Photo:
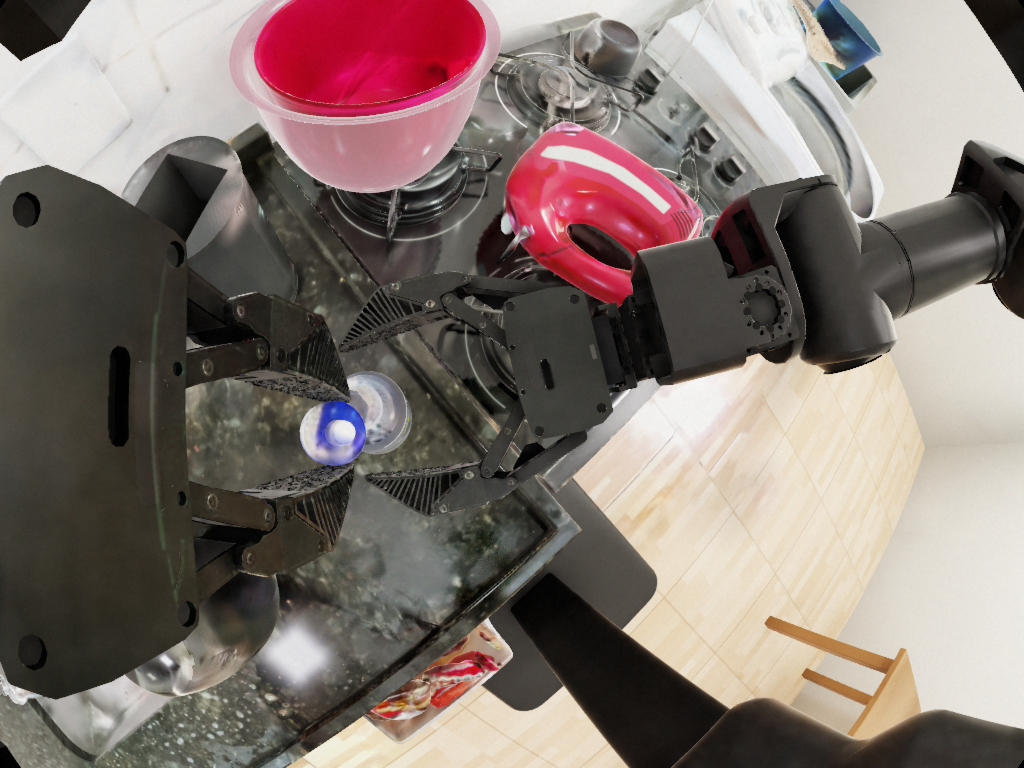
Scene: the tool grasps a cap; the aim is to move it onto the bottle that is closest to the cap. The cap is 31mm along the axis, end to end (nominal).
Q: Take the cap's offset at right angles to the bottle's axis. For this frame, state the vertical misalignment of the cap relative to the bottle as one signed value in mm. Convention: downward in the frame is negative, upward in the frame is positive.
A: -12.4 mm

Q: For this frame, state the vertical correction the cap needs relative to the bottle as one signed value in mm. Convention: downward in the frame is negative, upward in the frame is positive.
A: +12.4 mm

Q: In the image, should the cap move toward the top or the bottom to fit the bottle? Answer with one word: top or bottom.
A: top

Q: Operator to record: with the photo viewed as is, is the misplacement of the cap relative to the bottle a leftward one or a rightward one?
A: Leftward

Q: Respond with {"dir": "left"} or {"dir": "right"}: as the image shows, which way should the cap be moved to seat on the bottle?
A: {"dir": "right"}

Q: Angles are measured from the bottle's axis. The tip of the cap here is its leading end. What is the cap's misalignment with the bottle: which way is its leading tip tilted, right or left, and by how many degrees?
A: Left, 21 degrees

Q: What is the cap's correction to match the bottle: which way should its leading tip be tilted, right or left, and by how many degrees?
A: Right, 21 degrees

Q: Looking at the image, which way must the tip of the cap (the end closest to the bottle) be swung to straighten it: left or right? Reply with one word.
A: right
